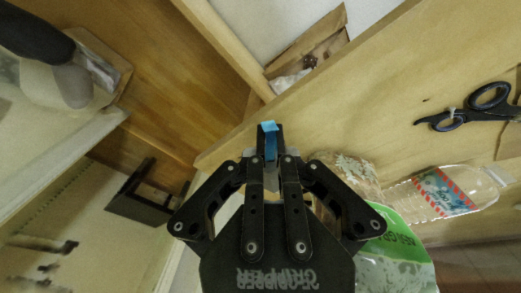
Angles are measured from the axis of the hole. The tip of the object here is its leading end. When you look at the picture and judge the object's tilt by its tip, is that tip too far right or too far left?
The tip is too far left.
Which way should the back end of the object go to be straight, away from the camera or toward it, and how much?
Away from the camera, 11 degrees.
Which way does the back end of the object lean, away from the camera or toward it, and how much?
Toward the camera, 11 degrees.
